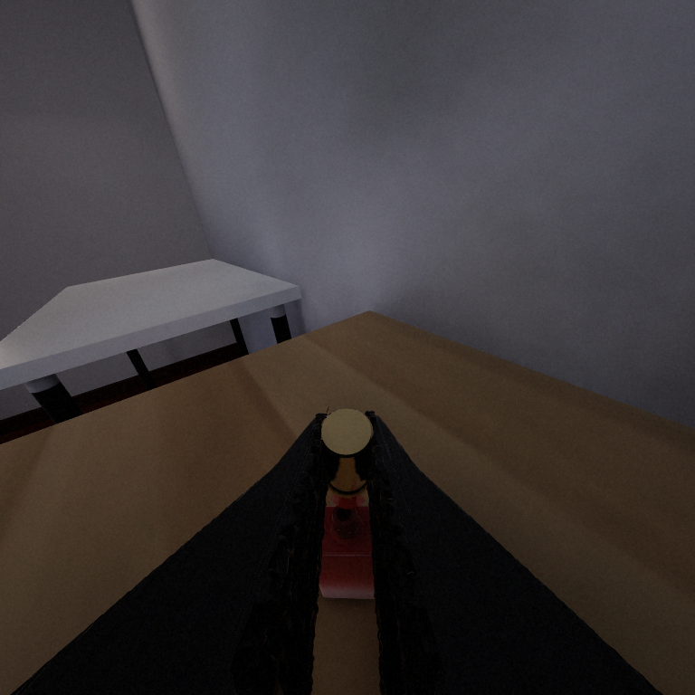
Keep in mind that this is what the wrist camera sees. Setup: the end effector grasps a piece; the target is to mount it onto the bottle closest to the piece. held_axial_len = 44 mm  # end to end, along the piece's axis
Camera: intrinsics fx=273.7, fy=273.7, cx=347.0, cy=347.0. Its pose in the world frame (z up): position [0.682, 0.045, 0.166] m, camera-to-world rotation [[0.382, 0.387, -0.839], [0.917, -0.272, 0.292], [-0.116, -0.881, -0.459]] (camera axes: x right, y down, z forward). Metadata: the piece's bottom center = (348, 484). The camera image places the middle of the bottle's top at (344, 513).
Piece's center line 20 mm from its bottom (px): (347, 464)
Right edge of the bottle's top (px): (355, 510)
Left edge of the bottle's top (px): (332, 516)
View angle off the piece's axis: 18°
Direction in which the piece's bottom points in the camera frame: [0.02, 0.70, 0.71]
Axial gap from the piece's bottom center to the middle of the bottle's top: 18.7 mm
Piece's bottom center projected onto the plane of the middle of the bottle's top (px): (353, 513)
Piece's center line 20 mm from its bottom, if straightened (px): (342, 448)
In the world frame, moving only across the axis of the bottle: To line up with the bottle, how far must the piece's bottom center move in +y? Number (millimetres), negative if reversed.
-3.6
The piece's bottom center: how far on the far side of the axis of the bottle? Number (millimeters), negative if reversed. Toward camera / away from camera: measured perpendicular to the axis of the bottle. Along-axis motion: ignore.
-0.9
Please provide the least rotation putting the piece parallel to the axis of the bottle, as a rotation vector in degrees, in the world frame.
[-2, -19, 0]
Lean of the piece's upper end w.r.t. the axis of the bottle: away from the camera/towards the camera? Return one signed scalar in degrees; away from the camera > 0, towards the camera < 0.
-19
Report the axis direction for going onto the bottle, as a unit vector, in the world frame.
[0.00, 0.00, -1.00]
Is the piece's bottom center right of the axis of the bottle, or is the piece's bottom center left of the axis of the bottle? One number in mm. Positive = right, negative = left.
+3.9
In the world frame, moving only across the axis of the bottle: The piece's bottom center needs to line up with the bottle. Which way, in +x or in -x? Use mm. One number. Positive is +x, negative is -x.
-1.7
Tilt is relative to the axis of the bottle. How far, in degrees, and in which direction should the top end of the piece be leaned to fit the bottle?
2° to the left
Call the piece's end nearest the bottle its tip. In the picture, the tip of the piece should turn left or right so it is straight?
right
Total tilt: 19°
